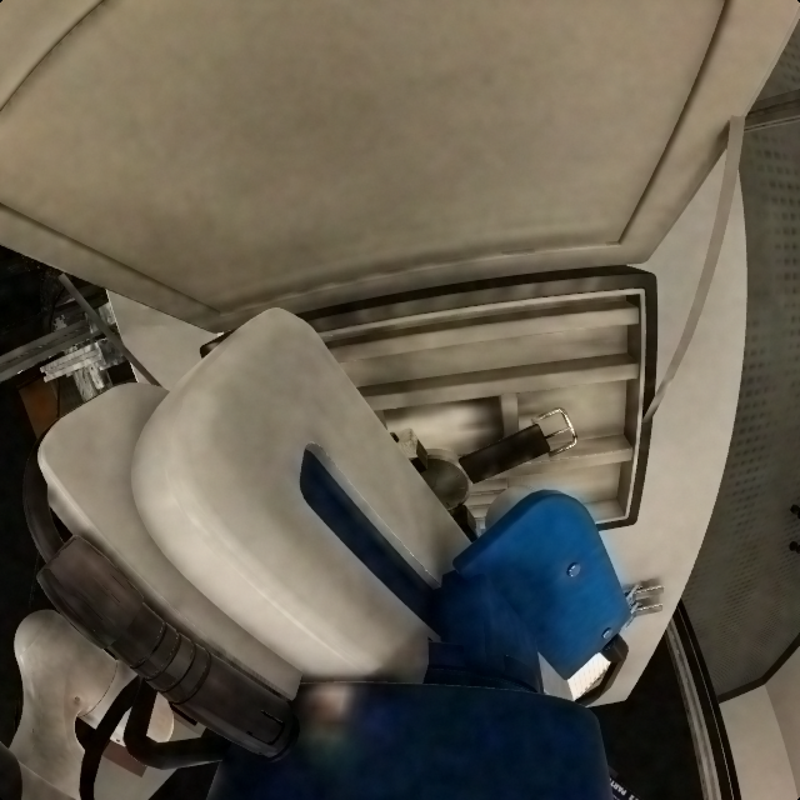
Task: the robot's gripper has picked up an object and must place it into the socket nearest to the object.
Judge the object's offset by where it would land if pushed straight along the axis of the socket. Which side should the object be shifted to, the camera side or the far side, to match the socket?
The camera side, 2 mm.
